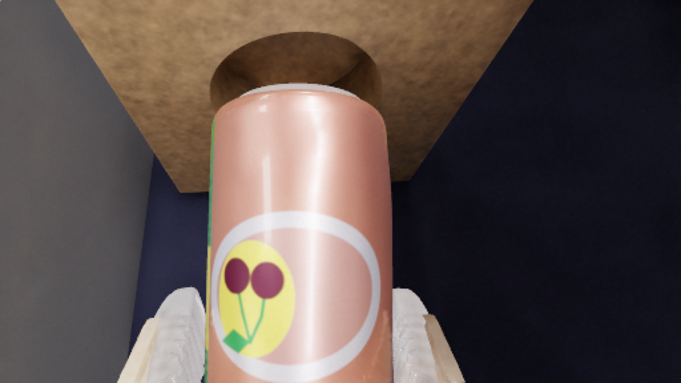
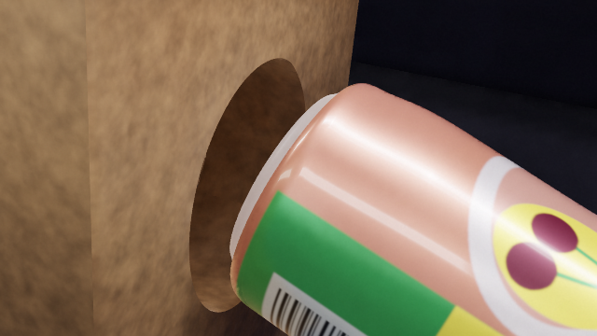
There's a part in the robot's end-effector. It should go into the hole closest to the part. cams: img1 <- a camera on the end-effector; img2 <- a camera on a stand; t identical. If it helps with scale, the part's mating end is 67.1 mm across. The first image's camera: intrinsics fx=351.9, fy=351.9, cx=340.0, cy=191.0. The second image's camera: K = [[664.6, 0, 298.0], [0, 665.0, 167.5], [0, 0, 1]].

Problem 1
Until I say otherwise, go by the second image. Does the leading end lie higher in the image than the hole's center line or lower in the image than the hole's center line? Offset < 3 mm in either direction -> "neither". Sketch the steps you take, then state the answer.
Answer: Leading end at (287, 177), hole at (256, 185)
Gap along the axis ≈ 8.7 mm
Pushed straight in, it lands at (258, 169)
Its miss has a component of 15.7 px up in the image
Scale that way ≈ 3.68 px/mm
Offset = 15.7 / 3.68 = 4.3 mm
Answer: higher
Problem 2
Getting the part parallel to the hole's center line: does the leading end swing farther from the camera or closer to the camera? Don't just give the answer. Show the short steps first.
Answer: If it were straight, the part would be seen about 71° from end-on
It's seen about 76° from end-on
Its rear end leans 76 - 71 = 5° farther from the camera, so its leading end points closer to the camera
Answer: farther
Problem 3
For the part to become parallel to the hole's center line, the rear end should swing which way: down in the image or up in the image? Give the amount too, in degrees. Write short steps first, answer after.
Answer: Leading end at (287, 177)
50 mm back along its center line: (451, 282)
If it were straight, that would be at (475, 225)
The difference has a component of 61.6 px down in the image
At about 4.08 px/mm, that's 61.6 / 4.08 = 15.1 mm
Its rear end leans asin(15.1 / 50) = 18° that way, so its leading end points up in the image
Answer: 18 deg up
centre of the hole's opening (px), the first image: (299, 100)
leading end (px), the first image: (302, 110)
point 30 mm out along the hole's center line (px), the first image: (305, 163)
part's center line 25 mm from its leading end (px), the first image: (302, 173)
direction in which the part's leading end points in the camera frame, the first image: [-0.01, -0.99, 0.13]
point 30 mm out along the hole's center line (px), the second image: (360, 213)
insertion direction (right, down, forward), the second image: [-0.92, -0.23, 0.32]
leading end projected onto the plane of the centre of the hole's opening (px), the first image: (300, 93)
